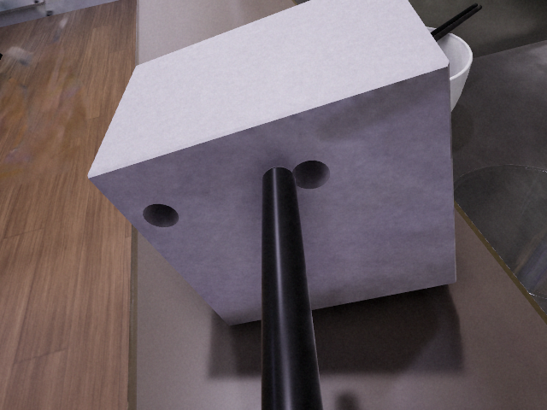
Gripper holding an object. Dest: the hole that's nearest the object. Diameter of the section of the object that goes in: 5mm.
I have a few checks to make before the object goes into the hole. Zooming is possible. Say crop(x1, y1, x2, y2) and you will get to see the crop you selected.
crop(120, 50, 410, 340)
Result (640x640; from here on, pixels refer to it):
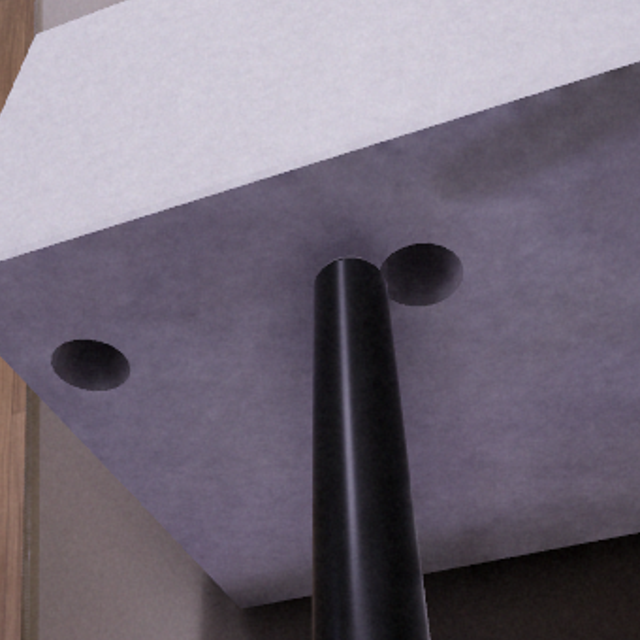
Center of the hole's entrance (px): (420, 276)
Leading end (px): (349, 278)
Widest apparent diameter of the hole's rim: 85 px
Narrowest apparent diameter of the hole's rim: 62 px
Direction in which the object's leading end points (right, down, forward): [-0.03, -0.68, 0.74]
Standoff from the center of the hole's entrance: 4.4 mm
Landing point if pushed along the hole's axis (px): (347, 232)
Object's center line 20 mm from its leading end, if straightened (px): (362, 569)
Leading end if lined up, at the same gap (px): (426, 321)

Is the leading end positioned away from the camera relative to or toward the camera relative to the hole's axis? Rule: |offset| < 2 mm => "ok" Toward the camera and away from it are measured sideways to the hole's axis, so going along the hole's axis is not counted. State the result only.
Toward

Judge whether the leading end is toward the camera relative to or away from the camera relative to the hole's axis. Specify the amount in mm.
Toward, 4.4 mm

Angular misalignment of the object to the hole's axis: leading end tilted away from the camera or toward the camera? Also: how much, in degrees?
Away, 4°

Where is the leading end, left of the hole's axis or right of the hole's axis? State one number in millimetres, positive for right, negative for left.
-4.7

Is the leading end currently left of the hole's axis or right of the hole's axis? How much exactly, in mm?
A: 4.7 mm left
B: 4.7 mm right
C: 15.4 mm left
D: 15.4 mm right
A
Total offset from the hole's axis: 6.4 mm
